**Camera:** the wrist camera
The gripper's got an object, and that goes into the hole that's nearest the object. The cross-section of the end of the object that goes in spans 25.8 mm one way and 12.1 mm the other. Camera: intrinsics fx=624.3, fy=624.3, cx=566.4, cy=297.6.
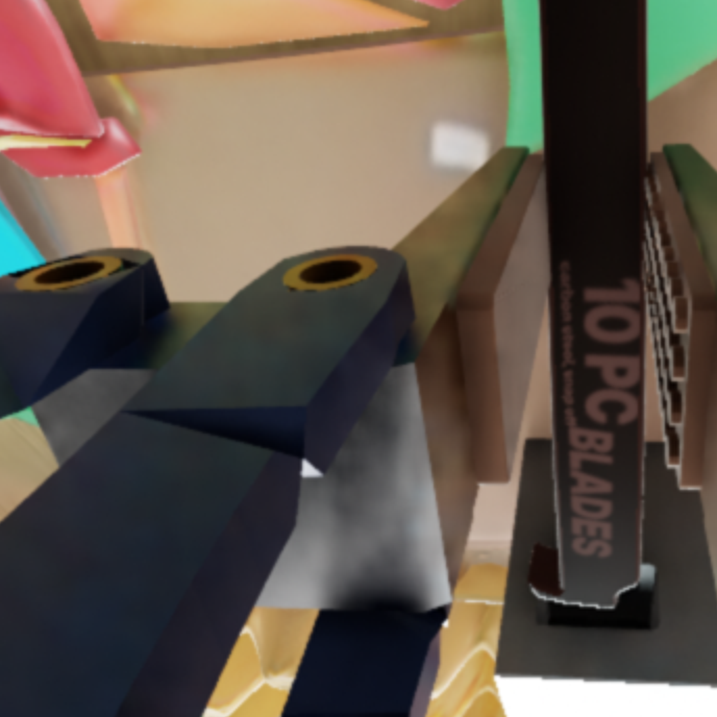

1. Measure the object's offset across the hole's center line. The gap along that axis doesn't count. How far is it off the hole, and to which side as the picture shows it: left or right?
2.8 mm to the left

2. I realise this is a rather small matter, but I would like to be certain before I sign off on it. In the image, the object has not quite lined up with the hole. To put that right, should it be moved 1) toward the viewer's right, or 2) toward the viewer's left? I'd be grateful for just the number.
1

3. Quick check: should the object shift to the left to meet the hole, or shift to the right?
It should shift to the right.

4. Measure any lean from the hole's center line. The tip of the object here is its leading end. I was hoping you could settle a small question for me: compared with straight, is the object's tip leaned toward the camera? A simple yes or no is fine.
Yes

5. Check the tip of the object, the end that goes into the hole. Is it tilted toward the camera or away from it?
Toward the camera

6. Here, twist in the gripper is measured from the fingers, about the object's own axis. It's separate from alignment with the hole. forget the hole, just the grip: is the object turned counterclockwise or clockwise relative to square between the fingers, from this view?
clockwise

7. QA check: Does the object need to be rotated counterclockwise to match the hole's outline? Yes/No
Yes
